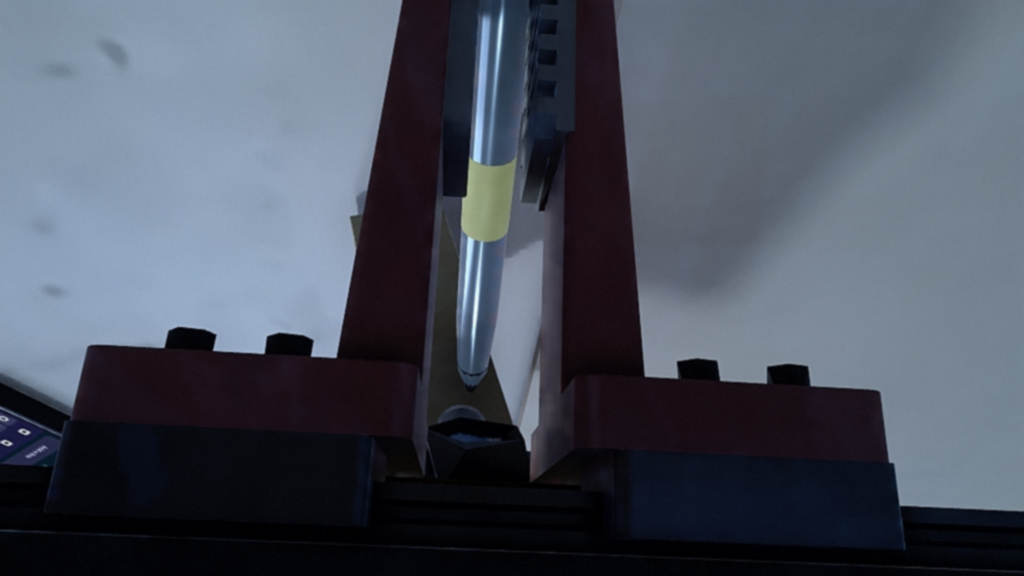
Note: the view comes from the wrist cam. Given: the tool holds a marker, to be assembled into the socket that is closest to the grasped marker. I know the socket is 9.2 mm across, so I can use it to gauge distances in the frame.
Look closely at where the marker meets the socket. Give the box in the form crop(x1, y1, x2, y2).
crop(380, 260, 590, 470)
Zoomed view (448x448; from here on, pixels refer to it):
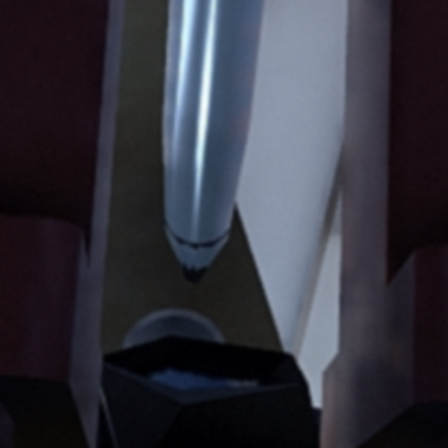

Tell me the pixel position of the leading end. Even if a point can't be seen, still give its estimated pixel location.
(193, 274)

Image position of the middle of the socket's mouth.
(174, 351)

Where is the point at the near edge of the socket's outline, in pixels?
(174, 389)

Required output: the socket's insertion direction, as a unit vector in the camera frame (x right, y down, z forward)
[-0.04, 0.70, 0.71]

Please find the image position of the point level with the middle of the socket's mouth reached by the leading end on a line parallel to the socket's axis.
(193, 291)

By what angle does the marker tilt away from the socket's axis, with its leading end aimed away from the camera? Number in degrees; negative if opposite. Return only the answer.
+1

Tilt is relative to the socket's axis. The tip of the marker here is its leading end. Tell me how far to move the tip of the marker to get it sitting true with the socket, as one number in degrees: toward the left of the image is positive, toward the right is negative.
-3°

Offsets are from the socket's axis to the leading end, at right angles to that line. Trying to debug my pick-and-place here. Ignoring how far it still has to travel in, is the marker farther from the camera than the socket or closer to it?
Farther

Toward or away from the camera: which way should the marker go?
Toward the camera
